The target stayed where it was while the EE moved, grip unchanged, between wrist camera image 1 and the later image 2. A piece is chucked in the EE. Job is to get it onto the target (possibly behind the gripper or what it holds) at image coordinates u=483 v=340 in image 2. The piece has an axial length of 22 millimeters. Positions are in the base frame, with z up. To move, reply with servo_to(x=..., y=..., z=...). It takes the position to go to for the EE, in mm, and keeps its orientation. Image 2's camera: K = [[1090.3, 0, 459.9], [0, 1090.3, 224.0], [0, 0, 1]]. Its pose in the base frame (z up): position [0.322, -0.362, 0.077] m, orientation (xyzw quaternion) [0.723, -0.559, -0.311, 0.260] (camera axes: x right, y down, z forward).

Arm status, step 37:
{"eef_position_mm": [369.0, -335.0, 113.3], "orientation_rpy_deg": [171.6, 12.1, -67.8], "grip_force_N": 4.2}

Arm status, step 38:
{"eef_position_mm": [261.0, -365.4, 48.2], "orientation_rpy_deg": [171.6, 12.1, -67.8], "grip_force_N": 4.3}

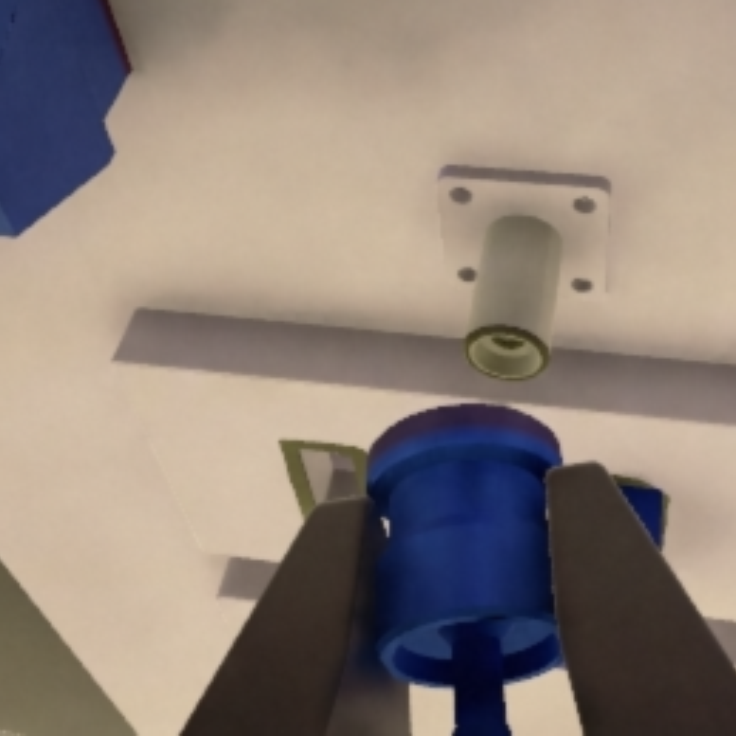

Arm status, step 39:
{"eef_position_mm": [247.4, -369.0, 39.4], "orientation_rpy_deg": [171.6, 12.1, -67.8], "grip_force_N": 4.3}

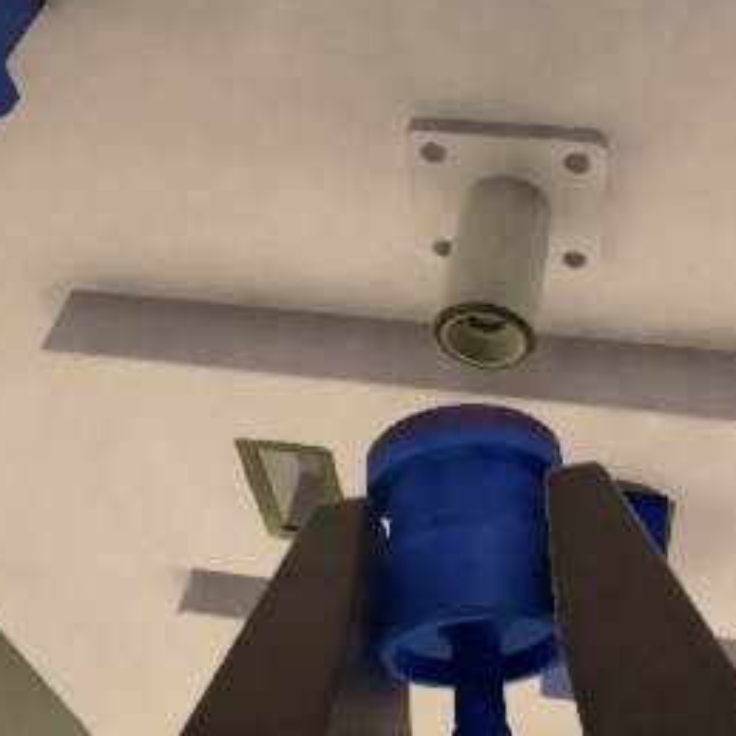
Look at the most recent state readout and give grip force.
4.3 N

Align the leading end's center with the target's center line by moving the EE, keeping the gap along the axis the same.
servo_to(x=248.0, y=-369.0, z=39.4)

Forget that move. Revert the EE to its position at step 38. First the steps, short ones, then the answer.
Now at [247.4, -369.0, 39.4]
Move by [13.6, 3.6, 8.8]
x: 247.4 + 13.6 = 261.0
y: -369.0 + 3.6 = -365.4
z: 39.4 + 8.8 = 48.2
=> servo_to(x=261.0, y=-365.4, z=48.2)
